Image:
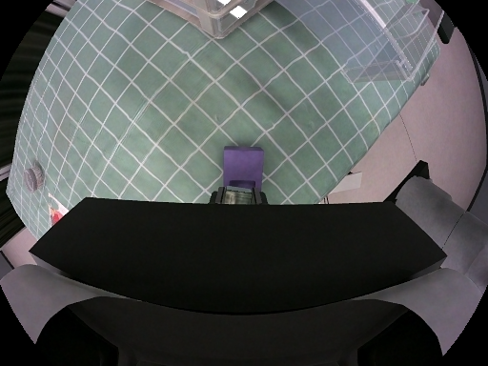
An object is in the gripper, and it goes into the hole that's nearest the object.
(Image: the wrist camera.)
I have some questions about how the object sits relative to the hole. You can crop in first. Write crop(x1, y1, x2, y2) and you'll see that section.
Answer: crop(200, 150, 300, 250)
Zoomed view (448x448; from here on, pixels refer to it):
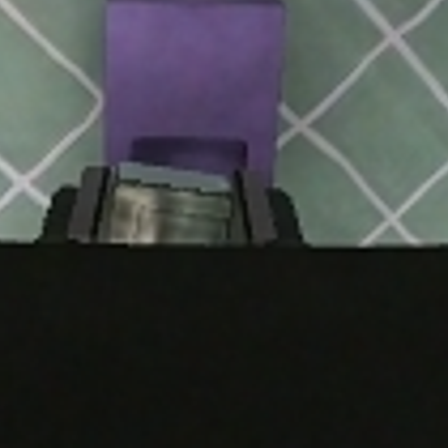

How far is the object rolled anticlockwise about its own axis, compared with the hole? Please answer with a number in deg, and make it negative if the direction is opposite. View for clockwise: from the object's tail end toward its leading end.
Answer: -8

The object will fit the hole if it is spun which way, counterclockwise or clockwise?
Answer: counterclockwise

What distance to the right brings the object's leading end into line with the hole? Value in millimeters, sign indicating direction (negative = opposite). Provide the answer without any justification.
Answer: 6.9

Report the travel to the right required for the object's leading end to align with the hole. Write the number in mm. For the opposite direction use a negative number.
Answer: 6.9

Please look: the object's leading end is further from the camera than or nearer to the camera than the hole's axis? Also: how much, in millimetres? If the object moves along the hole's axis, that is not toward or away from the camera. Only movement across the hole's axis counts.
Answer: 2.7 mm further

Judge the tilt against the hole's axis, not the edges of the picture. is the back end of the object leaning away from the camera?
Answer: no

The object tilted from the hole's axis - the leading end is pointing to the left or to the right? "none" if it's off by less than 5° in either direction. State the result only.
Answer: none

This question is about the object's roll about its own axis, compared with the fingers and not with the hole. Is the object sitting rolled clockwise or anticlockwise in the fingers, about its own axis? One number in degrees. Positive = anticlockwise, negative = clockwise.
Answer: -8

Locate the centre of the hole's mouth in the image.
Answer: x=187, y=178

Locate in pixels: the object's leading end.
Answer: x=165, y=206

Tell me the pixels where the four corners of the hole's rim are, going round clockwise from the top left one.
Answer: x=130, y=137, x=248, y=138, x=242, y=217, x=129, y=216

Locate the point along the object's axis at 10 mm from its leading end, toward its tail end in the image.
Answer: x=167, y=218

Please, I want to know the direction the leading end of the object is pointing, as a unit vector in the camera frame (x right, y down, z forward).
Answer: [-0.07, -0.24, 0.97]

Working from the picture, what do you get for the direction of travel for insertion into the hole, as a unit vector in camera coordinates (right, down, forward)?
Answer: [-0.07, -0.35, 0.93]

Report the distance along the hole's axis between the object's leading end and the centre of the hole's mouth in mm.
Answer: Hard to tell at this size: roughly 3 to 27 mm. A closer look would settle it.

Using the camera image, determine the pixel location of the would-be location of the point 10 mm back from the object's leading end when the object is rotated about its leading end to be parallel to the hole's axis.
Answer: x=167, y=222

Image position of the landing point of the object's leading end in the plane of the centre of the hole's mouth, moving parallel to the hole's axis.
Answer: x=164, y=189
